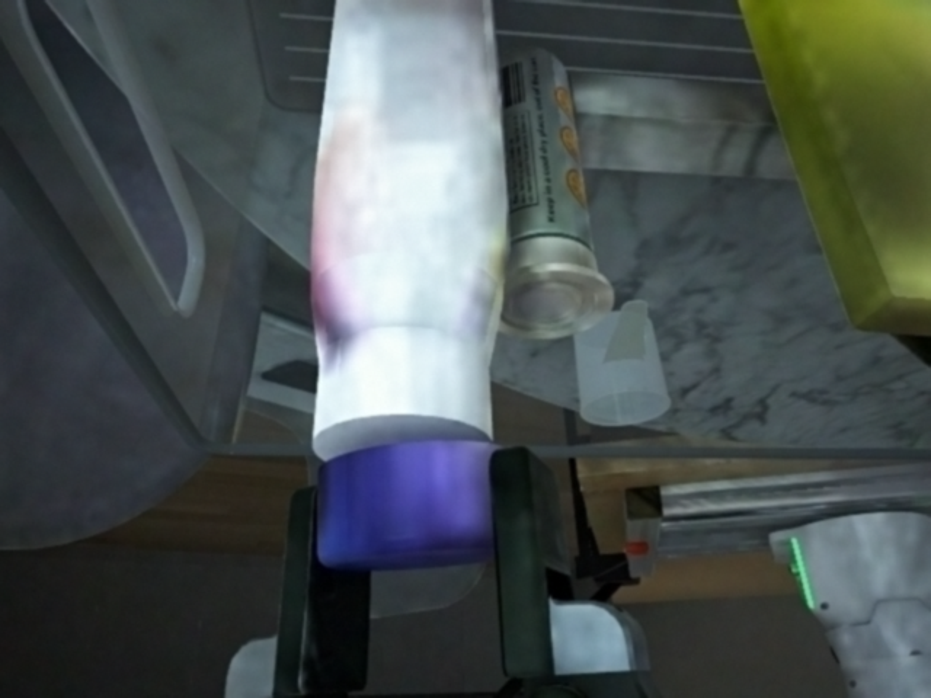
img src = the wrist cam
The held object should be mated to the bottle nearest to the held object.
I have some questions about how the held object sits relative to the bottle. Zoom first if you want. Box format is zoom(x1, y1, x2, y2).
zoom(260, 260, 660, 660)
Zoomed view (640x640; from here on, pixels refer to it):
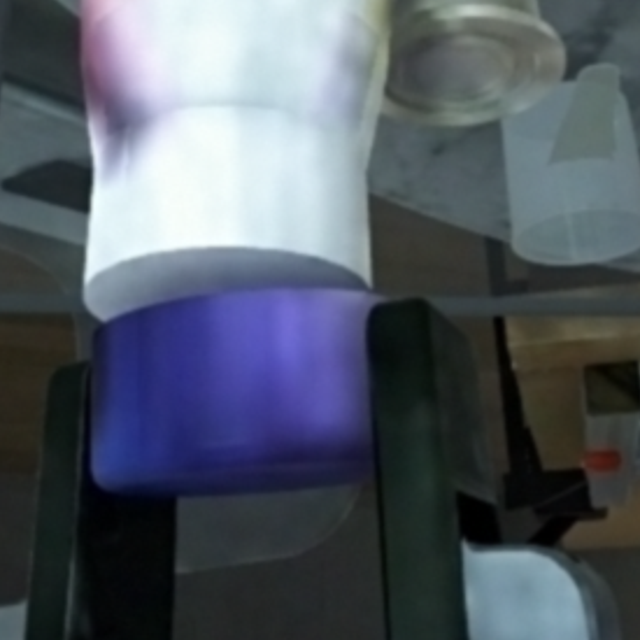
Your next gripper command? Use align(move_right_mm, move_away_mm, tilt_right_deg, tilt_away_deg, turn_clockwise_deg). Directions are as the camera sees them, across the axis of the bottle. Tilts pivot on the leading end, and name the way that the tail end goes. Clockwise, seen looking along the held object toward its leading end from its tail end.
align(-3.1, -0.5, -3, -5, 0)
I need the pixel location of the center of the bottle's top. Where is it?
(229, 302)
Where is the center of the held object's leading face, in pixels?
(253, 327)
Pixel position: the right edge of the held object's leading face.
(410, 318)
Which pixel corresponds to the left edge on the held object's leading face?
(91, 337)
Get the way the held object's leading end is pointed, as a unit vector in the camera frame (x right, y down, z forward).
[-0.08, -0.92, 0.39]
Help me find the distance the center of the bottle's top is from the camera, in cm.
13.2 cm
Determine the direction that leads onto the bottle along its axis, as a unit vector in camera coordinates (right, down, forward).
[-0.03, -0.88, 0.48]
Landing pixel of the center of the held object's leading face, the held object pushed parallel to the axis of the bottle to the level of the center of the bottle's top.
(253, 303)
